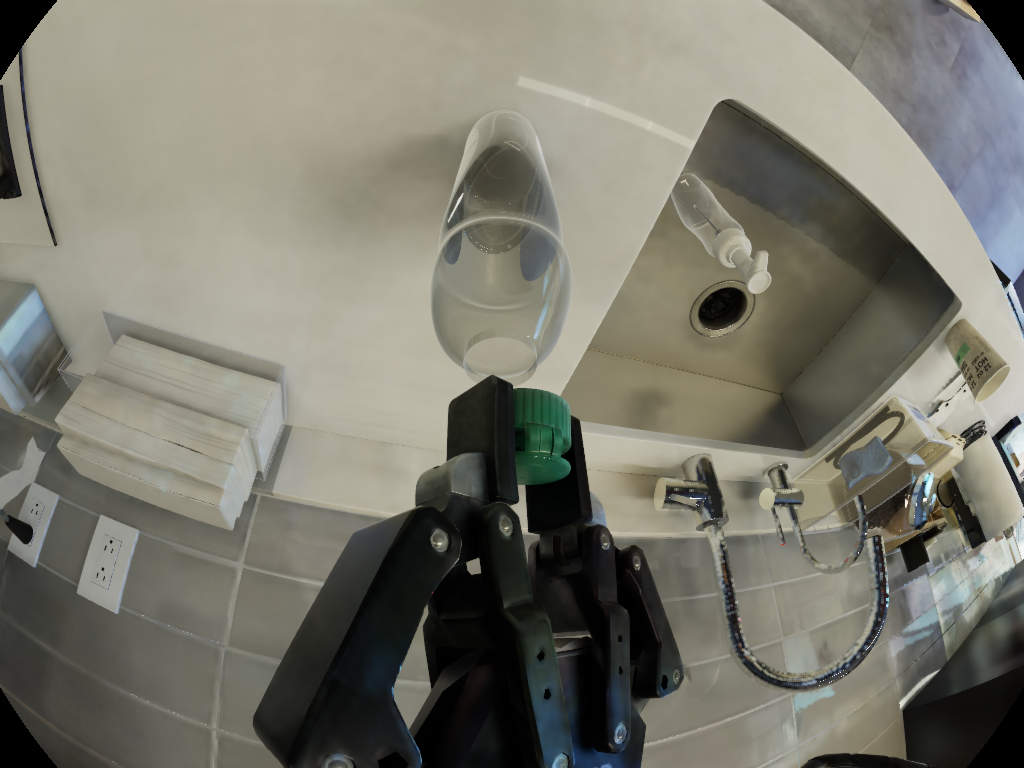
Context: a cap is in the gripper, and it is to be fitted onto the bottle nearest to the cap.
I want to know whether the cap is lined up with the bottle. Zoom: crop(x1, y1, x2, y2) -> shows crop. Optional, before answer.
crop(380, 320, 620, 560)
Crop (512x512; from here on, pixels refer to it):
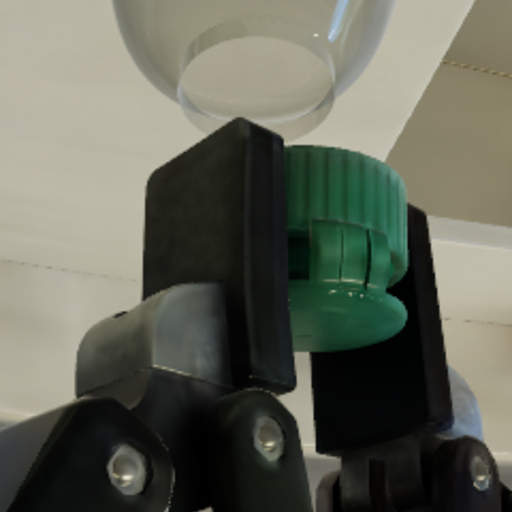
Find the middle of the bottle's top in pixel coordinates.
(256, 74)
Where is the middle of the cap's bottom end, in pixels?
(306, 193)
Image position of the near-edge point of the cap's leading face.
(306, 143)
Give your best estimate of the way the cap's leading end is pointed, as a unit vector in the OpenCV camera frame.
[0.02, -0.87, 0.50]
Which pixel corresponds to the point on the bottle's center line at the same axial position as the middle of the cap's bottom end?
(256, 146)
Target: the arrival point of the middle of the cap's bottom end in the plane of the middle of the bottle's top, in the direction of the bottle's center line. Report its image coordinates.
(302, 122)
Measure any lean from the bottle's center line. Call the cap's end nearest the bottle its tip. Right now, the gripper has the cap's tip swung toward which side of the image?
Right
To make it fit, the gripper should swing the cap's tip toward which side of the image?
Left
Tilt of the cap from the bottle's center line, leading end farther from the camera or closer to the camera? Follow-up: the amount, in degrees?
11° closer
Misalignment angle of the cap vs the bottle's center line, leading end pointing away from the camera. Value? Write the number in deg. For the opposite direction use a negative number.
-11
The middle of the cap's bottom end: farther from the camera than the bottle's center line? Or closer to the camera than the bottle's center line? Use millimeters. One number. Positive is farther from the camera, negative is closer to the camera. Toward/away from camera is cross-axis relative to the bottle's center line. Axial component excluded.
11
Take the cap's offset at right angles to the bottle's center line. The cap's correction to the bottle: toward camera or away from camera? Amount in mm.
Toward camera, 11 mm.
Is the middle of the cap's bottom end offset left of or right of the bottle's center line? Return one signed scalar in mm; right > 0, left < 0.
7
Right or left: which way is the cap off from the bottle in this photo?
It's off to the right.
